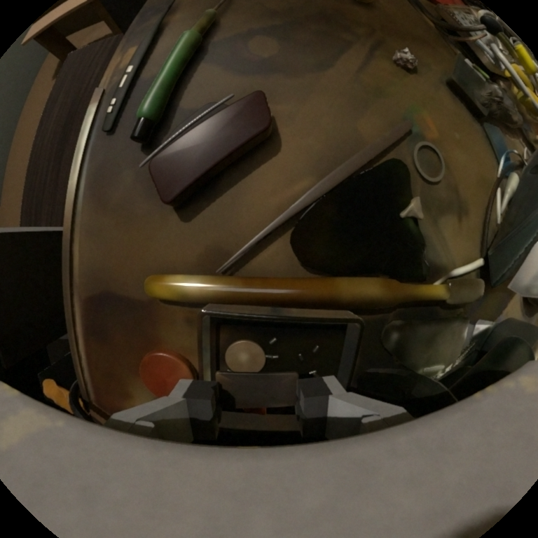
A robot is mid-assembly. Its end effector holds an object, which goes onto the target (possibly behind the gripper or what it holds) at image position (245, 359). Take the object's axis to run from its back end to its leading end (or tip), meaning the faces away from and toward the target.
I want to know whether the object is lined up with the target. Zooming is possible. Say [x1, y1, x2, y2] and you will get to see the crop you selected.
[190, 290, 330, 430]
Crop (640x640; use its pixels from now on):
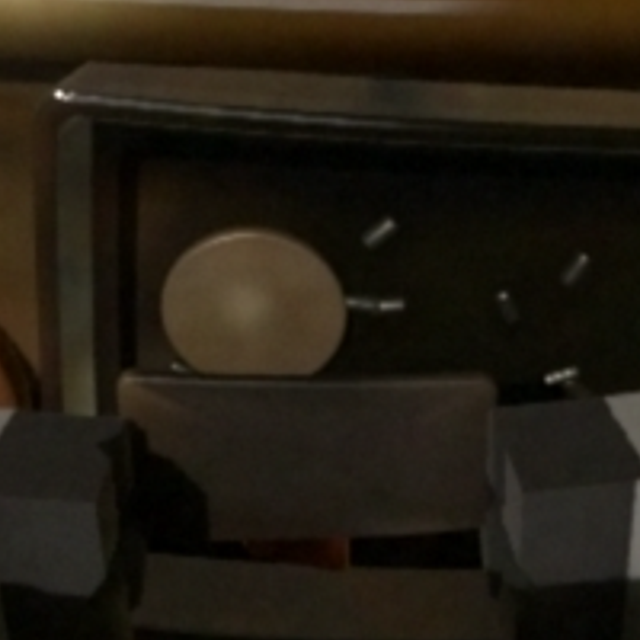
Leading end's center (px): [311, 450]
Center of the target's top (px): [253, 315]
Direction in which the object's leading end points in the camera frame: [-0.05, 0.00, 1.00]
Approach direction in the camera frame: [-0.03, -0.14, 0.99]

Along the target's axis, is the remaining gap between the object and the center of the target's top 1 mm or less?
No
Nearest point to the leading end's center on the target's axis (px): [235, 468]
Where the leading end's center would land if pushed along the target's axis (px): [313, 298]

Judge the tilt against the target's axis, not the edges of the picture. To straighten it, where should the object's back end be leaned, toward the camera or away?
It should be leaned away from the camera.

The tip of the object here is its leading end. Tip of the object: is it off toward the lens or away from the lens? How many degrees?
Away from the lens, 8°

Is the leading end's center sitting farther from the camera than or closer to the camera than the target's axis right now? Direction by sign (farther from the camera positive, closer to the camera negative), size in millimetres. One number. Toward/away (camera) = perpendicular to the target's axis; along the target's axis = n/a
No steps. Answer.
-2.7

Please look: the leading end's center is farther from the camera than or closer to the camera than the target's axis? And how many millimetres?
2.7 mm closer

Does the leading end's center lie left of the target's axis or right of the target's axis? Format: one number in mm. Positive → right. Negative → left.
6.3

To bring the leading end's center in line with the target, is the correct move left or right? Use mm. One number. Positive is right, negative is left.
-6.3

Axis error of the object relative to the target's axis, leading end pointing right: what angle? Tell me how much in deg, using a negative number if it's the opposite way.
-1
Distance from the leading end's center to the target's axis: 6.8 mm
